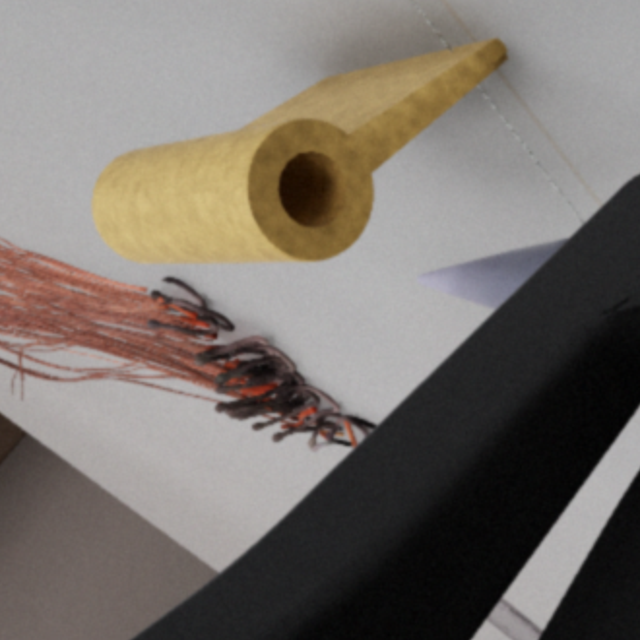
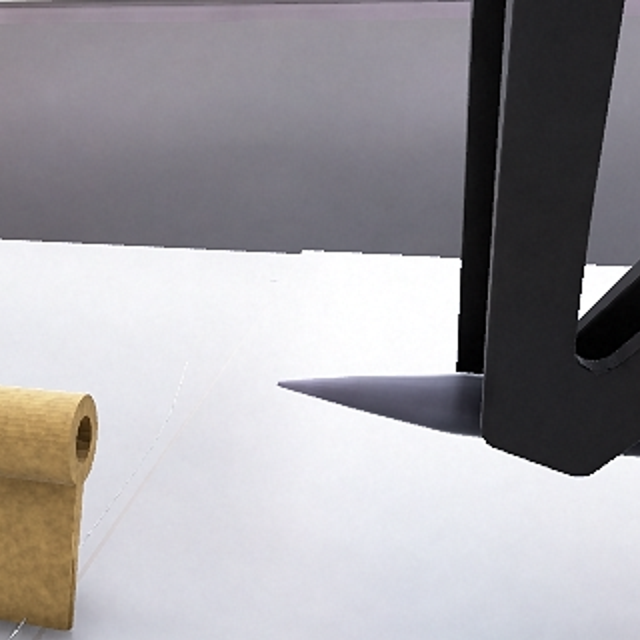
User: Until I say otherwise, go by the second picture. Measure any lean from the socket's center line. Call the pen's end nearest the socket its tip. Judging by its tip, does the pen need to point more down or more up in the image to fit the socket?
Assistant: down

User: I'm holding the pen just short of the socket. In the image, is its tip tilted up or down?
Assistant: Up

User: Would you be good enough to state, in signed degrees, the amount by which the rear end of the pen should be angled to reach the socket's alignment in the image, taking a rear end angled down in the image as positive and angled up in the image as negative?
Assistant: -2°

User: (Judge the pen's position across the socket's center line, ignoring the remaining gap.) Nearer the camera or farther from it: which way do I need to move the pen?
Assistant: Farther from it.

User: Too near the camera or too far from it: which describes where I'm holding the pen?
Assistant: Too near the camera.

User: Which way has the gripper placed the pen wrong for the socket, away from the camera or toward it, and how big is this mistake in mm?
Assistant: Toward the camera, 4 mm.

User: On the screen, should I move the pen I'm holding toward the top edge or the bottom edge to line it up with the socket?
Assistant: bottom

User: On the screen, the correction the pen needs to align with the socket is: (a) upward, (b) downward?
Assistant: (b) downward

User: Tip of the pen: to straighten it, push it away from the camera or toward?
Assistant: Toward

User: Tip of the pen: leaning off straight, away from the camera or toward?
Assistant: Away

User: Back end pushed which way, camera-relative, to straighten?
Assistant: Away from the camera.
